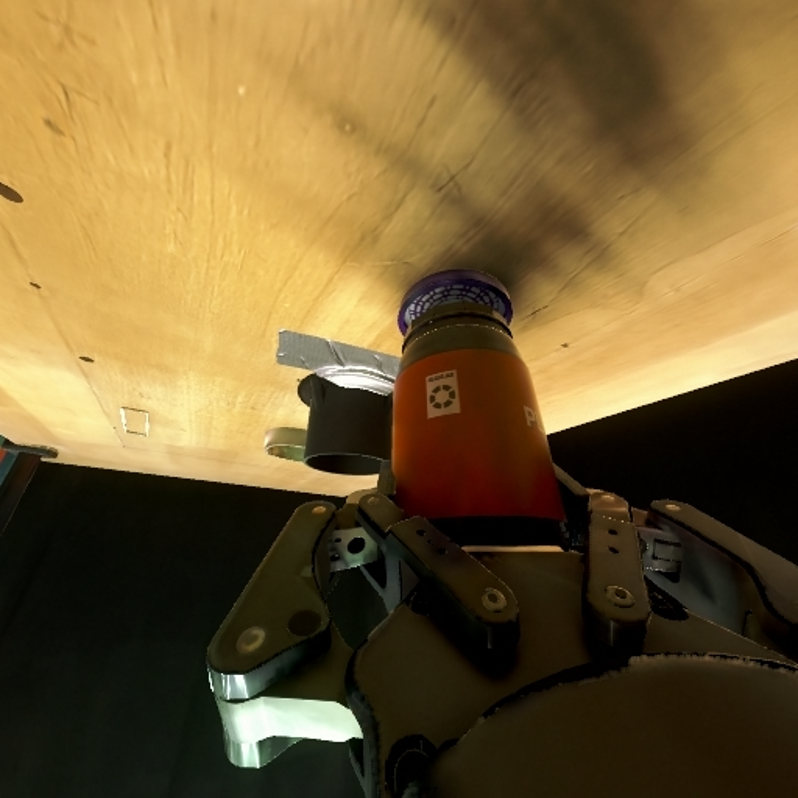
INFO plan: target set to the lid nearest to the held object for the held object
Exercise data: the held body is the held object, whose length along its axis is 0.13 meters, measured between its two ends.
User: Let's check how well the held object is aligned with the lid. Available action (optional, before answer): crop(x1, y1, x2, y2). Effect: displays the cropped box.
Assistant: crop(250, 230, 690, 670)
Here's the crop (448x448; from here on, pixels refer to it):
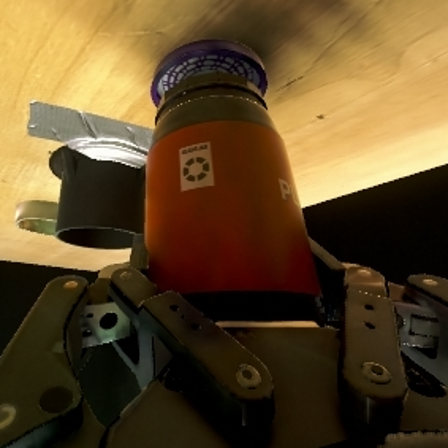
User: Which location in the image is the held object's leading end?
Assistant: (208, 109)
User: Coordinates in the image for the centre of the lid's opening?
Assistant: (207, 93)
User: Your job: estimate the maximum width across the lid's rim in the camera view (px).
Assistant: 104
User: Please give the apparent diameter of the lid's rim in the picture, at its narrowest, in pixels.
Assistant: 66
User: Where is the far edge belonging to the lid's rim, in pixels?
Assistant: (208, 122)
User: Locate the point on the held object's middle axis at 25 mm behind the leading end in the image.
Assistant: (212, 145)
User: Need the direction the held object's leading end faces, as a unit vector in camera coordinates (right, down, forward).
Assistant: [0.00, -0.88, 0.48]
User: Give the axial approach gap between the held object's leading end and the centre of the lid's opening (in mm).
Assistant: 10.0
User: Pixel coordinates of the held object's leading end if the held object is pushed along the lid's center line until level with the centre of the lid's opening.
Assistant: (207, 95)
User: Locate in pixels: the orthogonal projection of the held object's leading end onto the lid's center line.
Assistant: (208, 107)
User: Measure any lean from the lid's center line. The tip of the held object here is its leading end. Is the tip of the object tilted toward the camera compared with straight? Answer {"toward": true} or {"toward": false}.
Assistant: {"toward": false}
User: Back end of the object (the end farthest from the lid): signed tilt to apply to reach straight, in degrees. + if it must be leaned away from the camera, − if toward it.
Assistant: 2°
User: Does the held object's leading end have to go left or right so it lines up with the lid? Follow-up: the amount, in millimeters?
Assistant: 0.1 mm left
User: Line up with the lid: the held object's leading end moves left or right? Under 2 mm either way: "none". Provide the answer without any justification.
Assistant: none
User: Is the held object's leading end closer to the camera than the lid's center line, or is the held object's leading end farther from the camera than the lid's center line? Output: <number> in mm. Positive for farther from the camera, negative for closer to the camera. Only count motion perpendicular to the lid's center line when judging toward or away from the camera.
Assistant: 1.6
